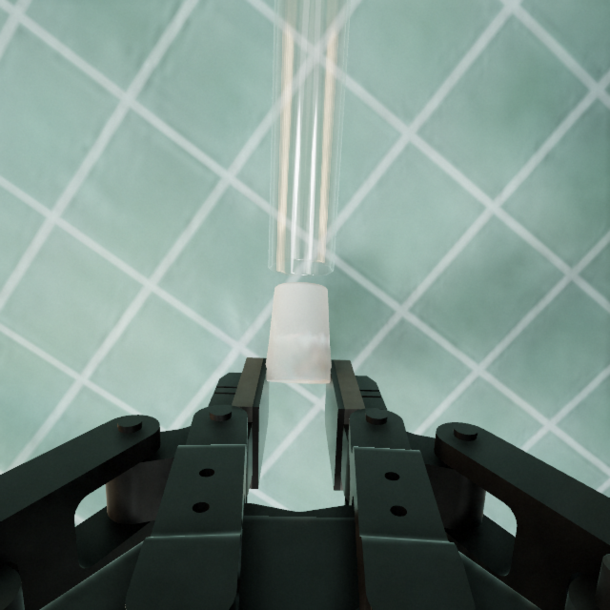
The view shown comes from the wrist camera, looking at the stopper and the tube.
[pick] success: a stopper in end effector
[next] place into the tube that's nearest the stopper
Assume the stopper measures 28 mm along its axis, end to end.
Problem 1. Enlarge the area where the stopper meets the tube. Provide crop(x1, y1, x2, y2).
crop(210, 210, 410, 410)
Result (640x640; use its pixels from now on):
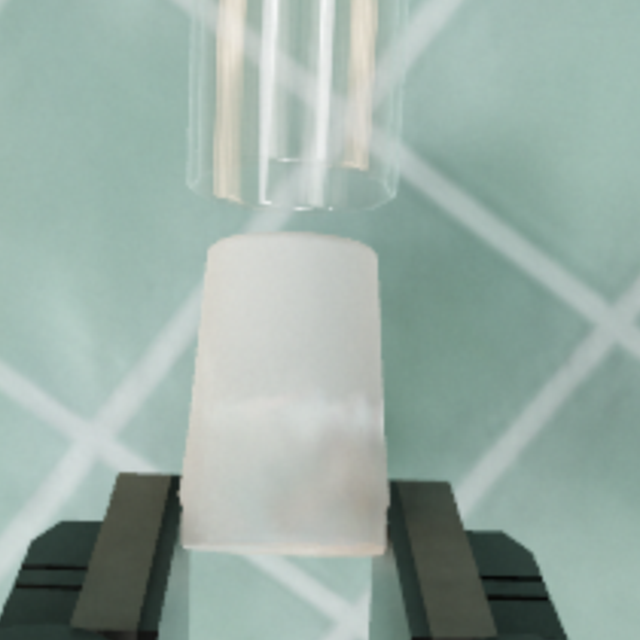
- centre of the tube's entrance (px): [291, 187]
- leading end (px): [292, 249]
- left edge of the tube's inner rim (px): [196, 183]
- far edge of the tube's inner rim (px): [293, 165]
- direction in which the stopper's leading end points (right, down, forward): [0.03, -0.98, 0.19]
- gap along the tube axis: 5.2 mm
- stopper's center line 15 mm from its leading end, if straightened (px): [286, 398]
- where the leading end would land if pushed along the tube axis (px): [295, 195]
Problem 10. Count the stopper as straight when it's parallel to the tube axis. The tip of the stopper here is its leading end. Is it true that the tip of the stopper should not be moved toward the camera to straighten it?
No
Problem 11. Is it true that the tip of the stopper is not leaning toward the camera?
Yes
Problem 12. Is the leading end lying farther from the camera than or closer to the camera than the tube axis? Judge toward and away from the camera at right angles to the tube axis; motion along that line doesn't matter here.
closer
